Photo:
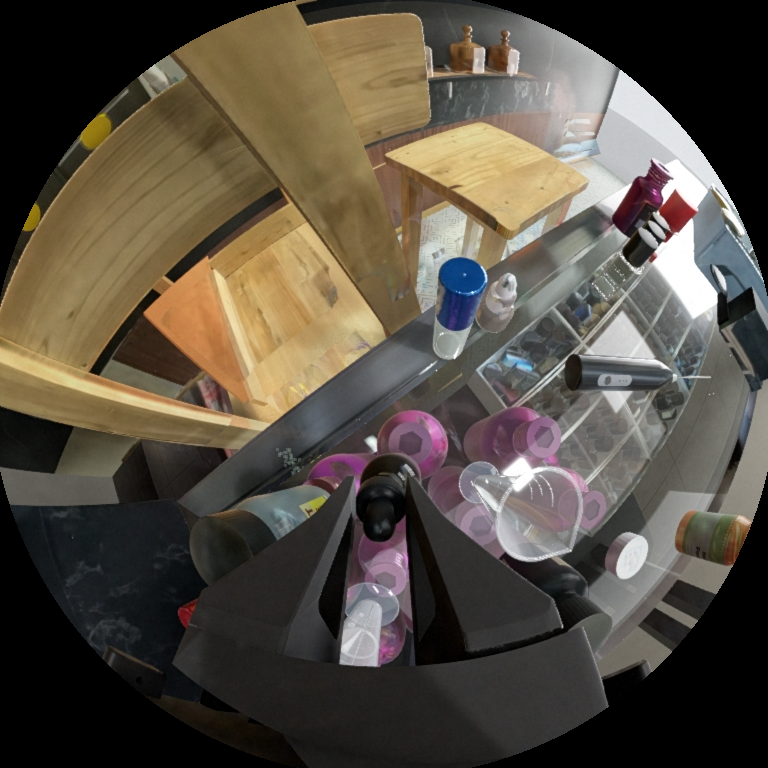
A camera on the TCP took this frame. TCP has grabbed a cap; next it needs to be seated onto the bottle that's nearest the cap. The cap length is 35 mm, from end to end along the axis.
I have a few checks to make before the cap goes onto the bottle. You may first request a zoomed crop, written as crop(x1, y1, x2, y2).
crop(320, 450, 420, 550)
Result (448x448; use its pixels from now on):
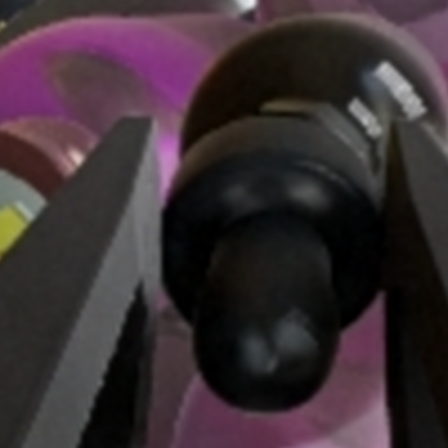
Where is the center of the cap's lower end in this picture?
x=273, y=213
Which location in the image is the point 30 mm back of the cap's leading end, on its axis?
x=265, y=348
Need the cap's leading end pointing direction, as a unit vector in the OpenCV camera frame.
[0.01, 0.04, 1.00]
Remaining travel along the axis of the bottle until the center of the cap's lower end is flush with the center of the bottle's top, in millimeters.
Hard to tell from nearly end-on: roughly 4 to 18 mm. A look from the side would help.
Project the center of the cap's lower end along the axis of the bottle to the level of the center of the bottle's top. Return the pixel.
x=281, y=203
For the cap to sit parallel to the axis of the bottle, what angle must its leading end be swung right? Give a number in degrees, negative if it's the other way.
+7
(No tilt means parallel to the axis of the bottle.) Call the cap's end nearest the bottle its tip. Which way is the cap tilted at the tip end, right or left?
Left
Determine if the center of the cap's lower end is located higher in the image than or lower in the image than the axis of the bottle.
Lower
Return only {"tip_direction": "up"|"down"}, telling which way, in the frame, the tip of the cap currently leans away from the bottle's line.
{"tip_direction": "up"}
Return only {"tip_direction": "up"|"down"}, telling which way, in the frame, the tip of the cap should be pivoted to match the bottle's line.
{"tip_direction": "down"}
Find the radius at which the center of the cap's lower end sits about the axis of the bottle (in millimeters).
2 mm
